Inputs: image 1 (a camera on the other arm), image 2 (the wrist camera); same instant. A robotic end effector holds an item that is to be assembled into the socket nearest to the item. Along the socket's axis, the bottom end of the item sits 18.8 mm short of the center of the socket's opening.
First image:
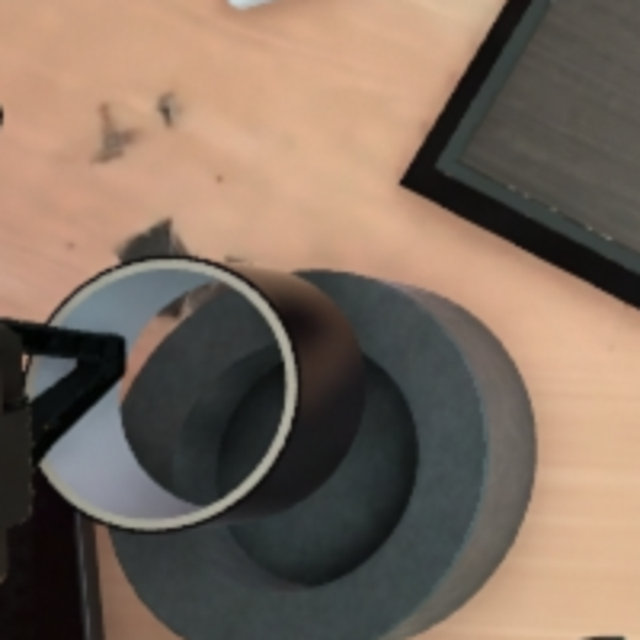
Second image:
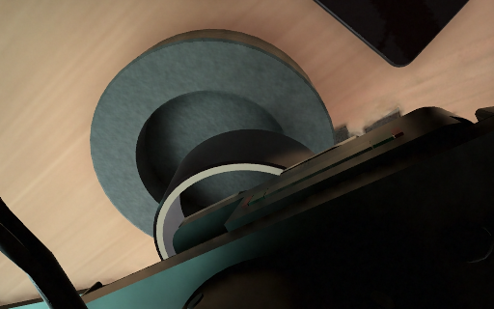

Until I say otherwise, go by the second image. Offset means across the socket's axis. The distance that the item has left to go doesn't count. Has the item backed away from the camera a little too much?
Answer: Yes
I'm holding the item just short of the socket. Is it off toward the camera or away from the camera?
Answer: It's off away from the camera.
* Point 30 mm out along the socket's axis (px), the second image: (207, 197)
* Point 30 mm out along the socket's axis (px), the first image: (223, 464)
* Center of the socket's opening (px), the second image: (213, 165)
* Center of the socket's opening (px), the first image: (295, 463)
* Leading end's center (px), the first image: (236, 392)
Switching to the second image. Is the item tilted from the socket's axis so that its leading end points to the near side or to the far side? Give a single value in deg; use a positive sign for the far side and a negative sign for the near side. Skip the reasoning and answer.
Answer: 0
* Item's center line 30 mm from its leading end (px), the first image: (160, 393)
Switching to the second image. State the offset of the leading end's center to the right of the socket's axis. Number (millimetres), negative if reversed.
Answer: +22
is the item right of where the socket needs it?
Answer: yes
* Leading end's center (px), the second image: (252, 204)
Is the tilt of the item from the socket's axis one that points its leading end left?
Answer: No
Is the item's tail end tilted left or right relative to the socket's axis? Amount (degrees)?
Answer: Left, 4°
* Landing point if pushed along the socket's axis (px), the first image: (280, 395)
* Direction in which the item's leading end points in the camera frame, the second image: [0.07, -0.47, 0.88]
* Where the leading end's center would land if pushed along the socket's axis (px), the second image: (252, 184)
